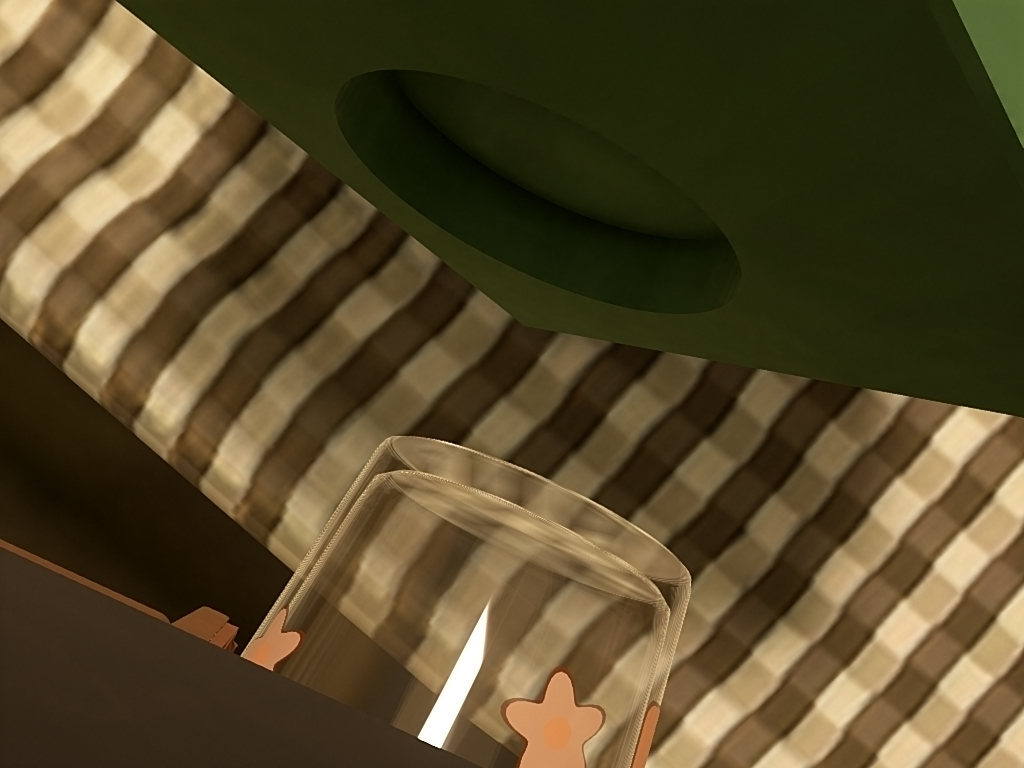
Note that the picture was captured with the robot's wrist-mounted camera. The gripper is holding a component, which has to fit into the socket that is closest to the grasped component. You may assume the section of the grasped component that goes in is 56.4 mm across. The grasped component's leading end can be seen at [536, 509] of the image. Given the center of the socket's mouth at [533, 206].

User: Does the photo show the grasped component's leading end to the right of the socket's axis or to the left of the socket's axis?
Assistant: right
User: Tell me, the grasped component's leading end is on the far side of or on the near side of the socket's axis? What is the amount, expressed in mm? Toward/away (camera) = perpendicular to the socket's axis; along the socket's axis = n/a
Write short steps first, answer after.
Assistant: Leading end at [536, 509], socket at [533, 206]
Gap along the axis ≈ 33.9 mm
Pushed straight in, it lands at [620, 322]
Its miss has a component of 67.8 px to the far side
Scale that way ≈ 2.1 px/mm
Offset = 67.8 / 2.1 = 32.3 mm
Answer: 32.3 mm to the far side
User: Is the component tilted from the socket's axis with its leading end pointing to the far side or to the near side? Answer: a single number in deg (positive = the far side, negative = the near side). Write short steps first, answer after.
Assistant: If it were straight, the component would be seen about 84° from end-on
It's seen about 79° from end-on
Its back end leans 84 - 79 = 5° to the near side, so its leading end points to the far side
Answer: 5
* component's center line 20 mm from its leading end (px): [484, 626]
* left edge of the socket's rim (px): [335, 114]
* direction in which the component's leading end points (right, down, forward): [0.41, -0.87, 0.28]
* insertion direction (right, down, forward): [0.42, -0.89, 0.20]
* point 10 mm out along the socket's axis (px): [502, 270]
